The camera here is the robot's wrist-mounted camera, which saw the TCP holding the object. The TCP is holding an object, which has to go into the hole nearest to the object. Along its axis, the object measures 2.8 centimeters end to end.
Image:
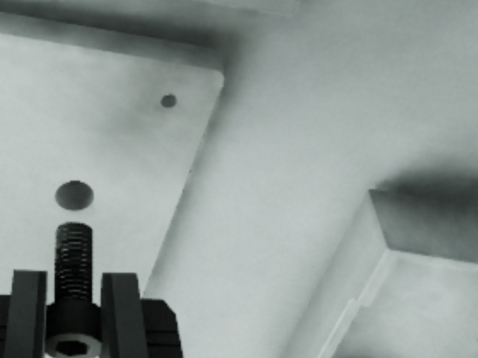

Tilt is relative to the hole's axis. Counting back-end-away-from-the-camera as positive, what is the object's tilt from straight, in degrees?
14 degrees
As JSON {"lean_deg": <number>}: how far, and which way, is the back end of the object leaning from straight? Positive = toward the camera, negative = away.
{"lean_deg": -14}
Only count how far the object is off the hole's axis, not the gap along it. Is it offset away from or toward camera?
Toward
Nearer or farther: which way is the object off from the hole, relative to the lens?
Nearer
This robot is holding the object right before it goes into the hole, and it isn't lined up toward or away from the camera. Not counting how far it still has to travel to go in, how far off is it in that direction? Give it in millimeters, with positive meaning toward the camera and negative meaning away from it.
+4.8 mm
